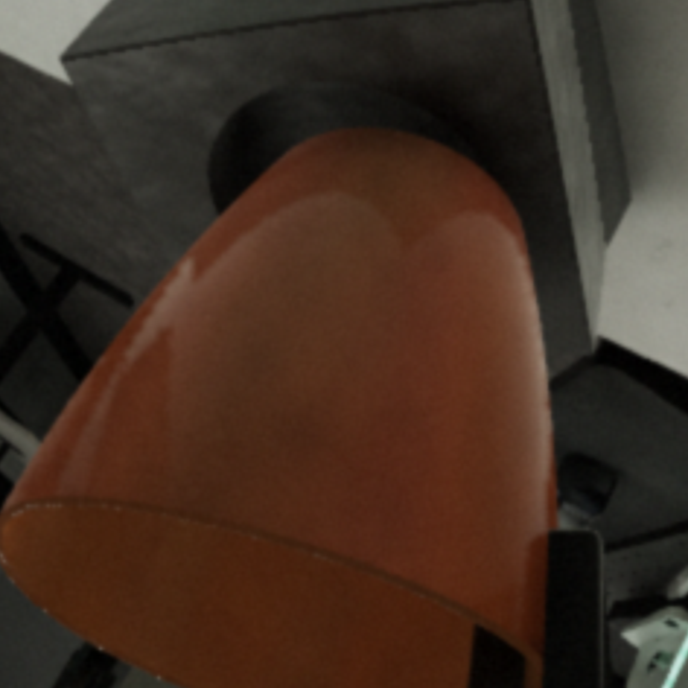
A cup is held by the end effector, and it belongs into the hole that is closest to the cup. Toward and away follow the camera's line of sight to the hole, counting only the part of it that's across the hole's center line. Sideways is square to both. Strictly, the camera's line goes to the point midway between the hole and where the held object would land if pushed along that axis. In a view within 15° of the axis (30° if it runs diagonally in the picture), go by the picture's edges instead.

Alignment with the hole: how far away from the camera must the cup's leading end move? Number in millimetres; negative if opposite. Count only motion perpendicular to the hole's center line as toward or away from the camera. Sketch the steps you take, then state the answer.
Leading end at [391, 232], hole at [352, 210]
Gap along the axis ≈ 6.9 mm
Pushed straight in, it lands at [400, 207]
Its miss has a component of 20.5 px toward the camera
Scale that way ≈ 3.74 px/mm
Offset = 20.5 / 3.74 = 5.5 mm
Final answer: +5.5
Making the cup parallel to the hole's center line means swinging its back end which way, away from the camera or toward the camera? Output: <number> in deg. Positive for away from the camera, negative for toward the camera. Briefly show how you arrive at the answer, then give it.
If it were straight, the cup would be seen about 46° from end-on
It's seen about 46° from end-on
Its back end leans 46 - 46 = 0°
Final answer: 0
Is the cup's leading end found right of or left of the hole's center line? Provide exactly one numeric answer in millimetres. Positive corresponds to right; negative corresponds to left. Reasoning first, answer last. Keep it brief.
Leading end at [391, 232], hole at [352, 210]
Gap along the axis ≈ 6.9 mm
Pushed straight in, it lands at [400, 207]
Its miss has a component of 44.0 px right
Scale that way ≈ 5.3 px/mm
Offset = 44.0 / 5.3 = 8.3 mm
Final answer: +8.3
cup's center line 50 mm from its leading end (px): [316, 467]
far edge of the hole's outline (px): [321, 301]
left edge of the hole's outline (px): [209, 157]
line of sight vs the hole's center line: 46 deg
